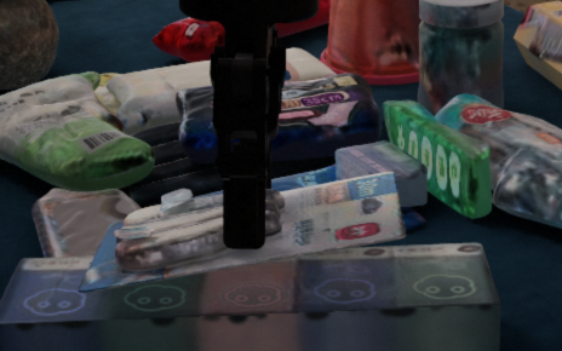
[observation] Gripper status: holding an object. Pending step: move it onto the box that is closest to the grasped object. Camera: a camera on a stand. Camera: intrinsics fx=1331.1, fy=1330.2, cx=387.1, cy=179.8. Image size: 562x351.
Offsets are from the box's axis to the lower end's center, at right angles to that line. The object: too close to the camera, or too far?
Too far
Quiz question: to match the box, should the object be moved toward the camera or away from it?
Toward it
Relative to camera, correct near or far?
Near
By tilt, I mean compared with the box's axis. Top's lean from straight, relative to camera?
10° away from the camera.
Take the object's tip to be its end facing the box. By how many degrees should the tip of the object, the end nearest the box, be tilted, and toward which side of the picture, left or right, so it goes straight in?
8° to the left
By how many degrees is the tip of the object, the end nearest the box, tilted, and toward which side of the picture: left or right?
8° to the right
